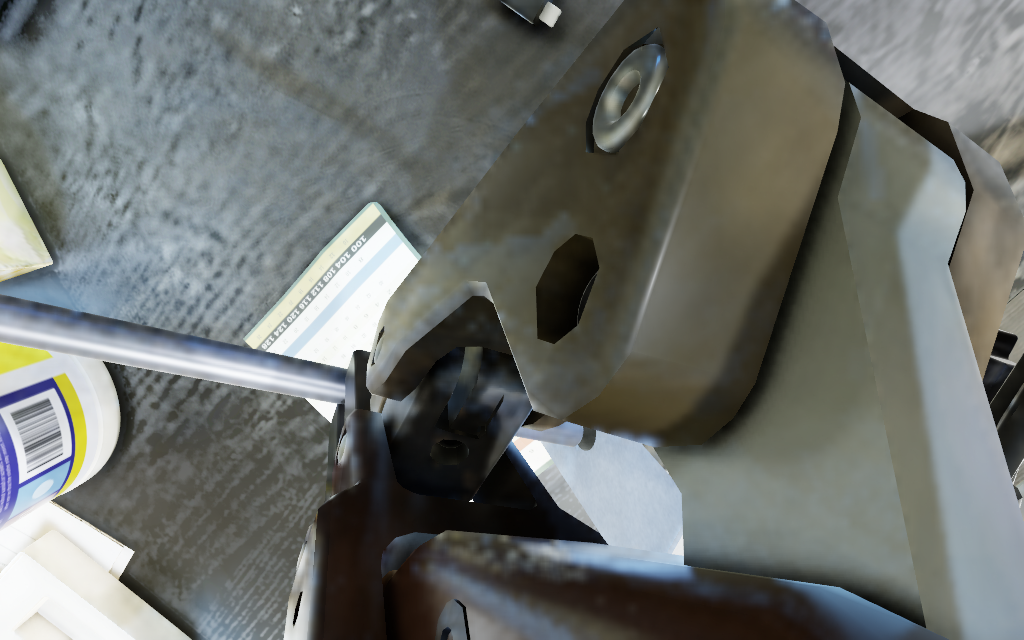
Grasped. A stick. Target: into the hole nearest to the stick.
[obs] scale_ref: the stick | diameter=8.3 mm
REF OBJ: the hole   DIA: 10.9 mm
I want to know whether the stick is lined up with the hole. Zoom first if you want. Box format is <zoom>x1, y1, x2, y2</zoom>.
<zoom>520, 380, 620, 480</zoom>
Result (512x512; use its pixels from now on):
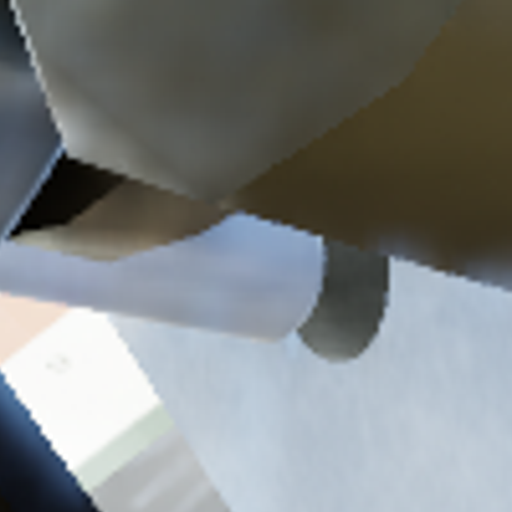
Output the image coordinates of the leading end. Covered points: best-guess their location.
(286, 270)
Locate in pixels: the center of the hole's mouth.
(330, 264)
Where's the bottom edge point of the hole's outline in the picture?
(339, 362)
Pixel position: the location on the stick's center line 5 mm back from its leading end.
(213, 255)
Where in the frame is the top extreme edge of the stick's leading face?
(292, 196)
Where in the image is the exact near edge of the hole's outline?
(388, 260)
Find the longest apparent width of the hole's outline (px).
196
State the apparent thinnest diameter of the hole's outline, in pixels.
113
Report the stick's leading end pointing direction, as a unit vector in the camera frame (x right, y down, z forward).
[0.87, 0.26, 0.42]
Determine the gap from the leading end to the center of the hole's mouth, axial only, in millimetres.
3.1
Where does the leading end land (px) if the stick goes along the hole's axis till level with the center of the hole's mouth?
(331, 267)
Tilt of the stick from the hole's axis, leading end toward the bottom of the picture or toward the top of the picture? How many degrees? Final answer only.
12° down
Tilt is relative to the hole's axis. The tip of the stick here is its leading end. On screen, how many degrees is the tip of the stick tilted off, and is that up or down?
12°, down
